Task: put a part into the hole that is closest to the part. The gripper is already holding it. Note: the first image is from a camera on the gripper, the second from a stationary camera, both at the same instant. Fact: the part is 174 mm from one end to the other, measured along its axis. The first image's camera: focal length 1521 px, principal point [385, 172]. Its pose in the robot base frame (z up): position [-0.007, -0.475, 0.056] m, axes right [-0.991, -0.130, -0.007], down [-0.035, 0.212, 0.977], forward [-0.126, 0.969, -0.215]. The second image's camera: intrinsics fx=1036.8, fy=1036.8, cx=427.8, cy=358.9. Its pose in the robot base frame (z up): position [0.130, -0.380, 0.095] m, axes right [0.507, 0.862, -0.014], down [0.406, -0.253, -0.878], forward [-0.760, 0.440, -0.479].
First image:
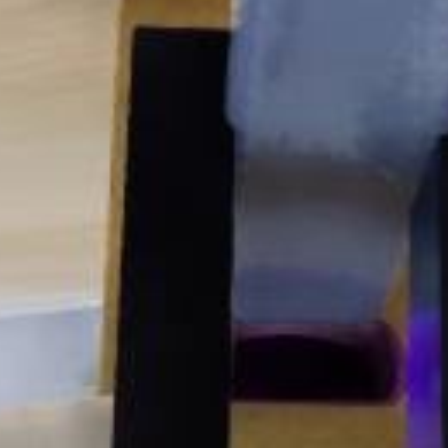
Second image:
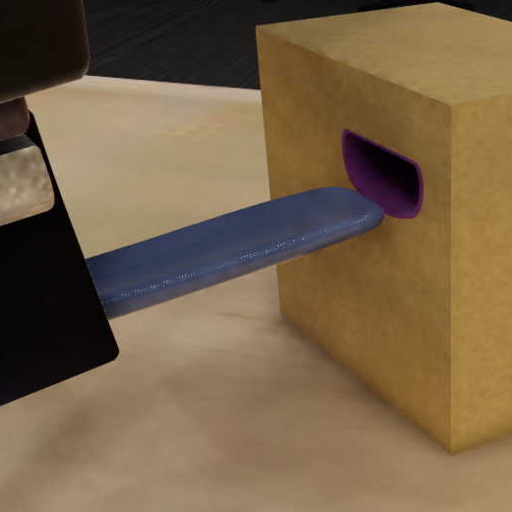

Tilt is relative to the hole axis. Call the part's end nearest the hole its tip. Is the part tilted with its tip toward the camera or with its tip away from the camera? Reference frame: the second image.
It's tilted 3° with its tip toward the camera.

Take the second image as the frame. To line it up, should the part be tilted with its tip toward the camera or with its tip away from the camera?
Tilt it 3° with its tip away from the camera.

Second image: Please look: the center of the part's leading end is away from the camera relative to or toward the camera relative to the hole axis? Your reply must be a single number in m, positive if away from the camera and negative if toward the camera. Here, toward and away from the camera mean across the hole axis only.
+0.0019

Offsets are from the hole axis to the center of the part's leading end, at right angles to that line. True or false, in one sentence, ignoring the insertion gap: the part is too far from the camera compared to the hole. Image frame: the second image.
True, it is too far from the camera.

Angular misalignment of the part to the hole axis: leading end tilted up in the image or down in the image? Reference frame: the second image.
up

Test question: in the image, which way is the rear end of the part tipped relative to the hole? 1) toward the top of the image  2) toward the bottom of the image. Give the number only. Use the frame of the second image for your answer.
2
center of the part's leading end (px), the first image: [295, 313]
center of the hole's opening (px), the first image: [291, 351]
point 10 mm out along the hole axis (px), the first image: [294, 342]
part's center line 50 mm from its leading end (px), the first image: [322, 178]
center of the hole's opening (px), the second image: [380, 178]
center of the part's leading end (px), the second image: [372, 203]
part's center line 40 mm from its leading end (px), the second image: [146, 278]
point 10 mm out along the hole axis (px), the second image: [328, 190]
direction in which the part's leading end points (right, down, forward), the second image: [0.84, -0.35, 0.42]
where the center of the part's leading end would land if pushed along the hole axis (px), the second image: [380, 201]
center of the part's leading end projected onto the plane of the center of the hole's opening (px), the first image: [295, 314]

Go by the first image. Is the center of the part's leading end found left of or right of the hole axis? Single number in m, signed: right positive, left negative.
+0.0004

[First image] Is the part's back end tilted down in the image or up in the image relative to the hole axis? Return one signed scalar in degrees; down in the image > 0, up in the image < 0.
-5

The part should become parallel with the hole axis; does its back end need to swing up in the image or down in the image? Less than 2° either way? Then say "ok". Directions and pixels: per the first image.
down
